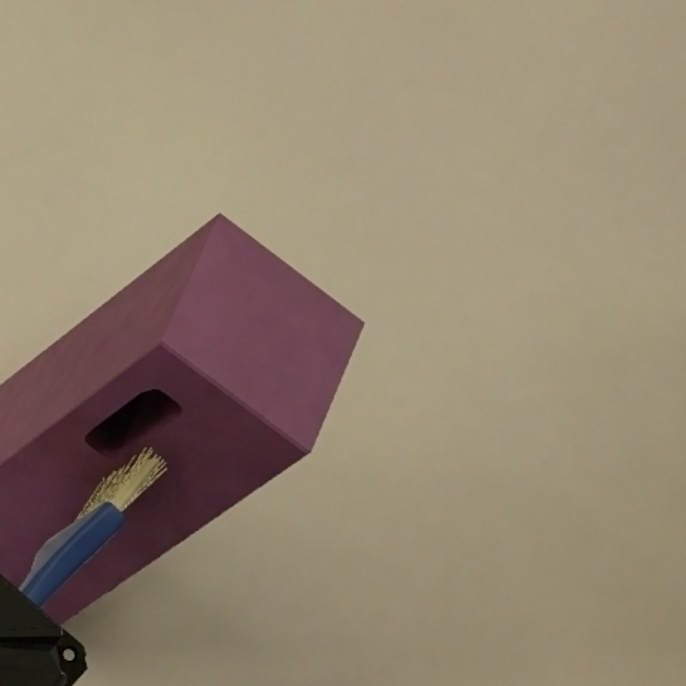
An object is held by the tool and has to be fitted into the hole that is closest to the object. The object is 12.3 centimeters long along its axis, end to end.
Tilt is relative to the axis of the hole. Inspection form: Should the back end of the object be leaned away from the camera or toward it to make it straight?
The back end should be leaned 3° away from the camera.
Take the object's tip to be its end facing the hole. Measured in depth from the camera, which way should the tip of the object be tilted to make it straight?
Toward the camera
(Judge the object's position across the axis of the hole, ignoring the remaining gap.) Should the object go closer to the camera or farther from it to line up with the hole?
Closer
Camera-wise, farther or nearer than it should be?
Farther
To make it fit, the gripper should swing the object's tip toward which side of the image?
Left
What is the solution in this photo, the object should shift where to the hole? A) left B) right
A
